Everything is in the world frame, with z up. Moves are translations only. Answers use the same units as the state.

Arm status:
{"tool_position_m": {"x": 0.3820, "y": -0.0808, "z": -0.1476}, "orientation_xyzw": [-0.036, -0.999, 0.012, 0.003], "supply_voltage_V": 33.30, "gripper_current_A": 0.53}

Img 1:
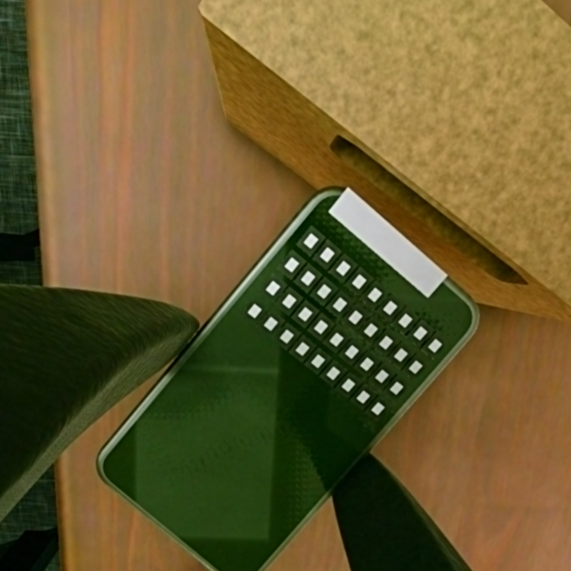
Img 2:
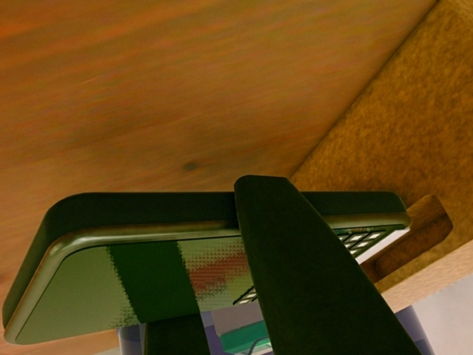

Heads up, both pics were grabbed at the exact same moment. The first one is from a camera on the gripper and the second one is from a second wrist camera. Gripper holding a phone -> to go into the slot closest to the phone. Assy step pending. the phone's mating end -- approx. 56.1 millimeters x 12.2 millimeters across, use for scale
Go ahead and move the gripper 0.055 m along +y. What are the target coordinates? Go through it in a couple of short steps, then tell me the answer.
Now at {"x": 0.3820, "y": -0.0808, "z": -0.1476}
Move by {"x": 0.0000, "y": 0.0550, "z": 0.0000}
x: 0.3820 + 0.0000 = 0.3820
y: -0.0808 + 0.0550 = -0.0258
z: -0.1476 + 0.0000 = -0.1476
Answer: {"x": 0.3820, "y": -0.0258, "z": -0.1476}
